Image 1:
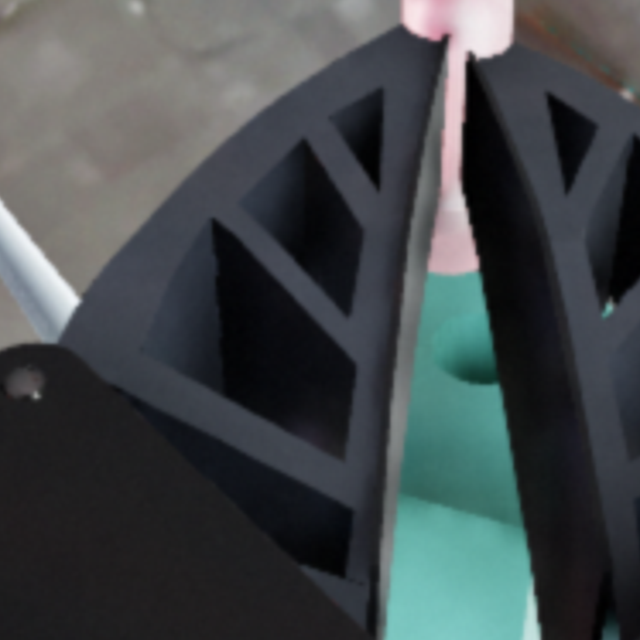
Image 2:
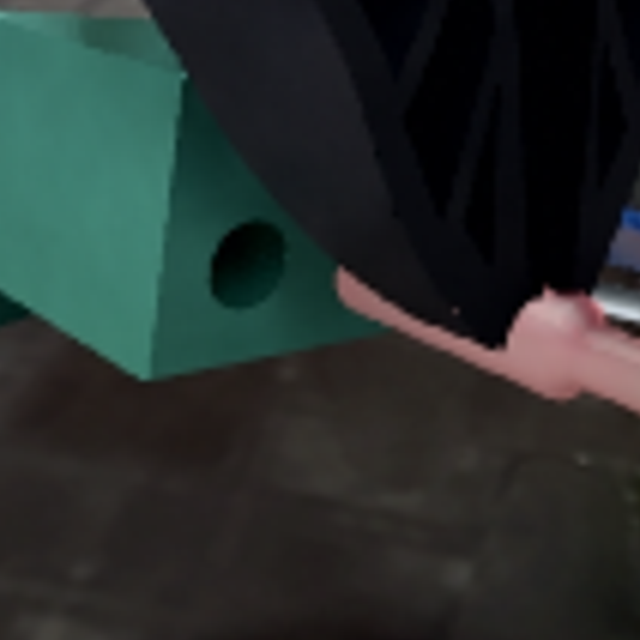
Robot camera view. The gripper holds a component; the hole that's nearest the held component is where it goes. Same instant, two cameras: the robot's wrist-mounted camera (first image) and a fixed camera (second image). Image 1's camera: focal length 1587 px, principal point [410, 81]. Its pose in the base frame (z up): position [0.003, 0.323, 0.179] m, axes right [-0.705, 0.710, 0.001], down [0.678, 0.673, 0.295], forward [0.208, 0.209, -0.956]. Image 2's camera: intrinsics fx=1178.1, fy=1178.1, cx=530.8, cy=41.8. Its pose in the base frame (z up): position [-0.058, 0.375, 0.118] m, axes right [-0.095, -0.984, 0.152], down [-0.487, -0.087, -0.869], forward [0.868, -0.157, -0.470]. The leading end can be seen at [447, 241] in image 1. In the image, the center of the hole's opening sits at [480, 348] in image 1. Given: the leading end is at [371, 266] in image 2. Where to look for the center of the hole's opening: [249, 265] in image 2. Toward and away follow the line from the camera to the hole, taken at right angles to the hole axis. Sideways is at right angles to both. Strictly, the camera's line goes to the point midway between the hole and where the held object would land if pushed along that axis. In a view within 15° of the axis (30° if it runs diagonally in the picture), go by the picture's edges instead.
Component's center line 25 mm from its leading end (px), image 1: [456, 29]
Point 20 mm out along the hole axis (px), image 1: [494, 203]
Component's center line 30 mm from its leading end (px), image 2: [585, 353]
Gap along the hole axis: 17.3 mm
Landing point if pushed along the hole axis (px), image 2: [277, 227]
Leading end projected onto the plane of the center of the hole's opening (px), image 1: [438, 366]

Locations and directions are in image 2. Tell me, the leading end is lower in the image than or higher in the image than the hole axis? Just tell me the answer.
Higher

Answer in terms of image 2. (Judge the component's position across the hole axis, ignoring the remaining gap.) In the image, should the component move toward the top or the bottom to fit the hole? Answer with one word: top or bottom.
bottom

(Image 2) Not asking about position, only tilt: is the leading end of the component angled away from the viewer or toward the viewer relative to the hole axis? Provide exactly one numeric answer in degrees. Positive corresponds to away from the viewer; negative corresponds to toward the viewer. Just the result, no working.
-2

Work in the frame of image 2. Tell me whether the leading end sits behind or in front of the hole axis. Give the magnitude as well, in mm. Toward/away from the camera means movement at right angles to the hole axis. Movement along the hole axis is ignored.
Behind, 1.5 mm

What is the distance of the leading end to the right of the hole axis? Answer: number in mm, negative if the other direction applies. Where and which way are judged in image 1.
-4.4

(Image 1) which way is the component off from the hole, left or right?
left
